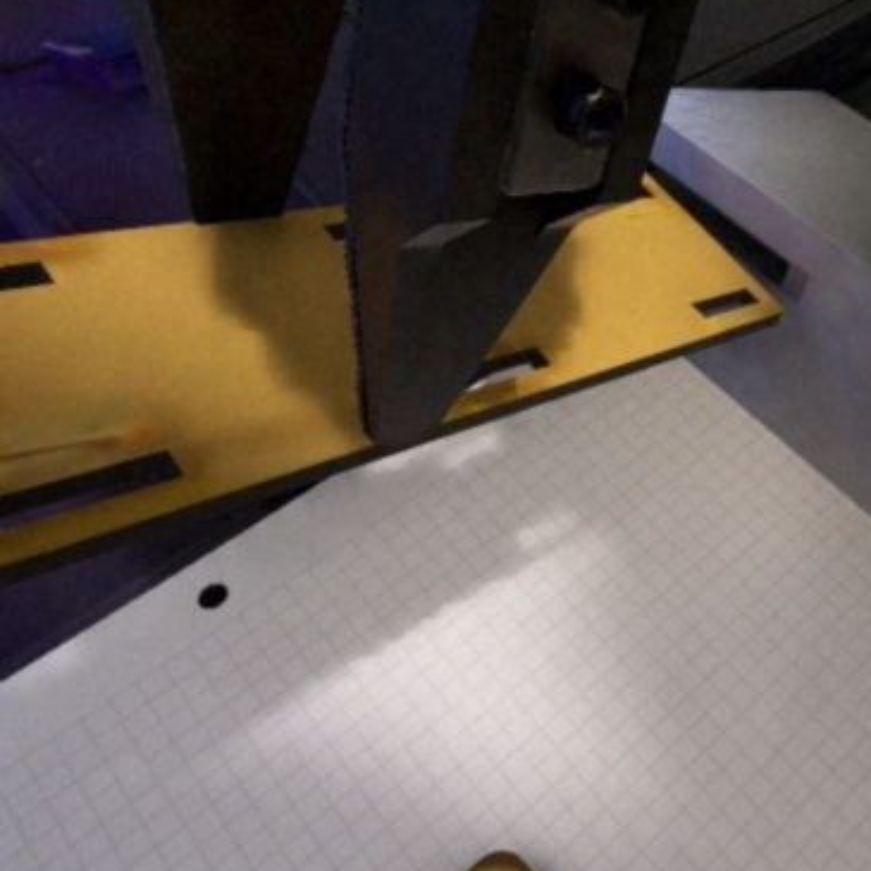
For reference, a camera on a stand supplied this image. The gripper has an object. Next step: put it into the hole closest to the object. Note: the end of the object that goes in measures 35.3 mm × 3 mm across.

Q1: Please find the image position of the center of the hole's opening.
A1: (706, 216)
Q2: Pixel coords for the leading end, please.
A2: (709, 245)
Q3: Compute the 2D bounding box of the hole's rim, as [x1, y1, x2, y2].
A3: [631, 151, 790, 287]
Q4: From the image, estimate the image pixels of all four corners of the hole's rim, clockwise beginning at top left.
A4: (638, 151), (790, 263), (780, 287), (631, 174)
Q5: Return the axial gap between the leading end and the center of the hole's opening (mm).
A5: 3
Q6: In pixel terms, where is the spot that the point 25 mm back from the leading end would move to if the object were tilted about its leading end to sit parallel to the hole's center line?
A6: (593, 265)
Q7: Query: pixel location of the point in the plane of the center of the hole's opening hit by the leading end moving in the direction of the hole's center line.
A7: (722, 243)
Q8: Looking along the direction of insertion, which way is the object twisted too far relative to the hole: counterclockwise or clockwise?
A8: clockwise
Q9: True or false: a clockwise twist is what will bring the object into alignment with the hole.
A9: False
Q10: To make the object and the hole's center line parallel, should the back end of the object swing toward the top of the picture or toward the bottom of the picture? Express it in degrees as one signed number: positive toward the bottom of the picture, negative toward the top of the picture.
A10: -2
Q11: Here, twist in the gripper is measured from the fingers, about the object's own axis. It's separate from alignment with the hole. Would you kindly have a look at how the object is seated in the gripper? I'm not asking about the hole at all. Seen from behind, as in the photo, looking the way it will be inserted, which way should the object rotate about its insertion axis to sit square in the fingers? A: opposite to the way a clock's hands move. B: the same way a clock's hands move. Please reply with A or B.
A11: A
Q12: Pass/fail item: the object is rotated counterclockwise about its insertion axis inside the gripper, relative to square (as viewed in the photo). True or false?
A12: False
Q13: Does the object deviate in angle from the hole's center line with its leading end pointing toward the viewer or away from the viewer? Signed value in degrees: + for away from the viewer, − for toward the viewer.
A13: 0
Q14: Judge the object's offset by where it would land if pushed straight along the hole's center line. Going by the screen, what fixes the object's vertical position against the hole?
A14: Bring it higher
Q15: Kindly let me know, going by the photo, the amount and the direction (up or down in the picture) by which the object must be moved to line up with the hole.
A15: Up, 5 mm
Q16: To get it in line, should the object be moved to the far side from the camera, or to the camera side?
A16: To the far side from the camera, 3 mm.
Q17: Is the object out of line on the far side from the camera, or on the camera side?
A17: On the camera side, 3 mm.
